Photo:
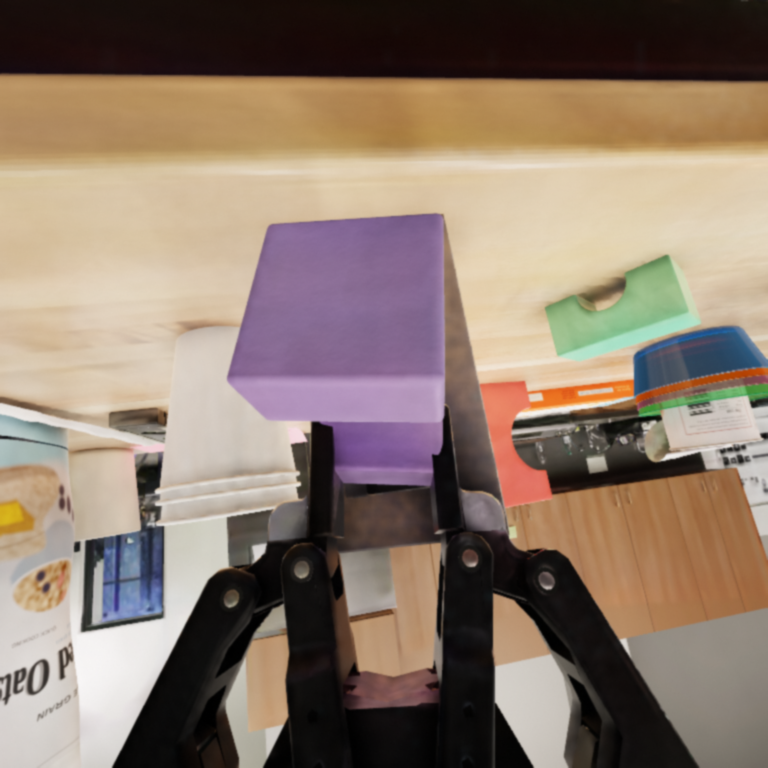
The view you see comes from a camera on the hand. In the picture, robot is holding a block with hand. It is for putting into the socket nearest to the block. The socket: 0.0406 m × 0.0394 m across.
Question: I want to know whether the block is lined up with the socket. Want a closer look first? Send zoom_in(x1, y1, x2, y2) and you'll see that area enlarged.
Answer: zoom_in(150, 200, 570, 620)
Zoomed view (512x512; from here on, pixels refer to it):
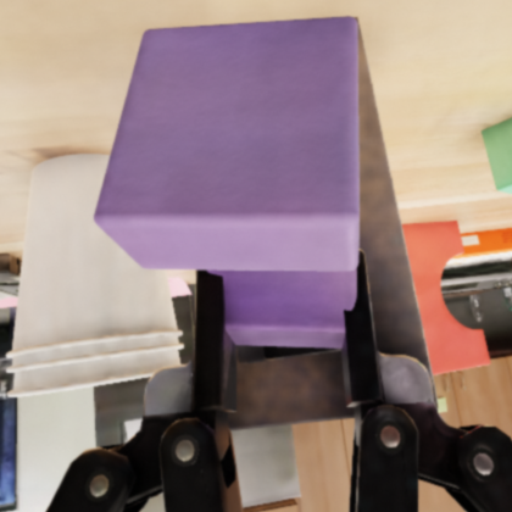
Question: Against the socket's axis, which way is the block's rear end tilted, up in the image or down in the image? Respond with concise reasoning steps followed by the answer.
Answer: Leading end at (291, 280)
50 mm back along its center line: (261, 192)
If it were straight, that would be at (221, 258)
The difference has a component of 75.2 px up in the image
At about 5.08 px/mm, that's 75.2 / 5.08 = 14.8 mm
Its rear end leans asin(14.8 / 50) = 17° that way, so its leading end points down in the image
Final answer: Up
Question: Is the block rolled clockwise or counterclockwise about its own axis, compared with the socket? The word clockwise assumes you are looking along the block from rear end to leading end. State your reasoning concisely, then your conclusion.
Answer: Across its leading end, its midline runs from (228, 279) to (356, 281)
Matched to the socket, that would run from (227, 288) to (355, 271)
So it's rolled about 9° clockwise
Final answer: Clockwise
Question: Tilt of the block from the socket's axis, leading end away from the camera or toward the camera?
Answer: Away
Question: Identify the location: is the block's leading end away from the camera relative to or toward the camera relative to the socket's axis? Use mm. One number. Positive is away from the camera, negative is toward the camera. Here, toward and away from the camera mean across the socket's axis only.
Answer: -2.0
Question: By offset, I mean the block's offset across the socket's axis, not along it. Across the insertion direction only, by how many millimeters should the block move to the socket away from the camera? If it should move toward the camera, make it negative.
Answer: +2.0 mm
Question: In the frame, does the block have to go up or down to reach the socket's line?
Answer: It has to go down in the frame.
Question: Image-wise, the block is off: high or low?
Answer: High
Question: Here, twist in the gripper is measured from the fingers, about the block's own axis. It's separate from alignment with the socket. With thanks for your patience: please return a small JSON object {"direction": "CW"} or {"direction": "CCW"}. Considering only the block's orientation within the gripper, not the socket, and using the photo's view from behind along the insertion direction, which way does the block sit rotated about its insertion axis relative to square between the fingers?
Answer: {"direction": "CW"}
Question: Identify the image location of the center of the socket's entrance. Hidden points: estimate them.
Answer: (290, 288)
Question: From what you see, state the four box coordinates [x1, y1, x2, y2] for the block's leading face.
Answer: [220, 220, 357, 350]
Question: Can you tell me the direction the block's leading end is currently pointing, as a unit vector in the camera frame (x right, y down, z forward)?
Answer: [0.13, 0.45, 0.88]
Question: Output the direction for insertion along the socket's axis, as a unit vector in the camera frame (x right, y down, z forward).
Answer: [0.28, 0.19, 0.94]
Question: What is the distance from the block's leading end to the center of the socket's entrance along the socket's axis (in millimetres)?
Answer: 8.3 mm
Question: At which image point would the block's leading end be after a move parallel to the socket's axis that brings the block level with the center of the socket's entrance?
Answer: (298, 282)
